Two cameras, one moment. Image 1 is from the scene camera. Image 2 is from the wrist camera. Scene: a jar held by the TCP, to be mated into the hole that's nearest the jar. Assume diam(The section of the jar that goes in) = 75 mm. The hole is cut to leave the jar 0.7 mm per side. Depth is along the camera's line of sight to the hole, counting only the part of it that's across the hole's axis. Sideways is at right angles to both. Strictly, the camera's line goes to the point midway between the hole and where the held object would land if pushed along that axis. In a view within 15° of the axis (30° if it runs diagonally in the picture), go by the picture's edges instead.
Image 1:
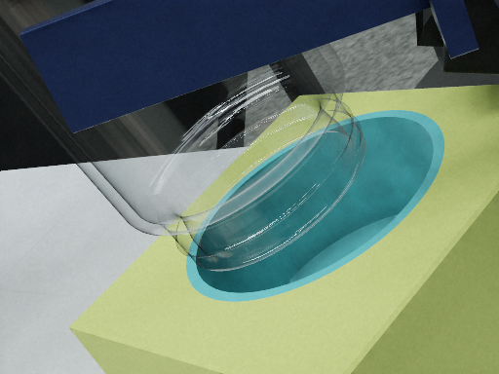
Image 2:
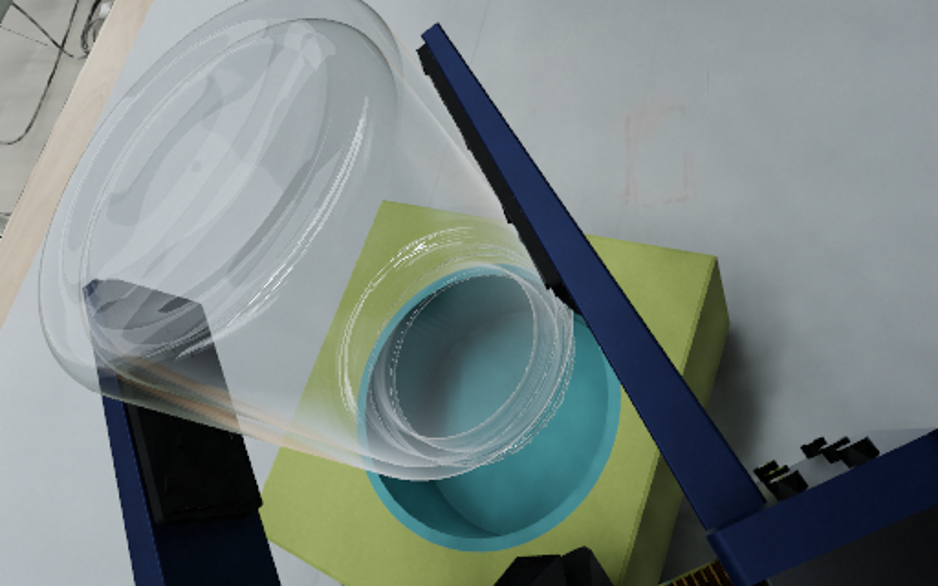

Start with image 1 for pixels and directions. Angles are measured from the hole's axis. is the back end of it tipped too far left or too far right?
left
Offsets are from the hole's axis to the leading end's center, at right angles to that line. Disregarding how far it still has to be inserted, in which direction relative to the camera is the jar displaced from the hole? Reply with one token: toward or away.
away
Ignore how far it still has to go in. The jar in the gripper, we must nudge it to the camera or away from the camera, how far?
To the camera, 7 mm.
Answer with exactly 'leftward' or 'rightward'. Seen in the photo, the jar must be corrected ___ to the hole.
rightward
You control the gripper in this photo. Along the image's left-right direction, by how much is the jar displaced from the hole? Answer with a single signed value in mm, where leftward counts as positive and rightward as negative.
+7 mm
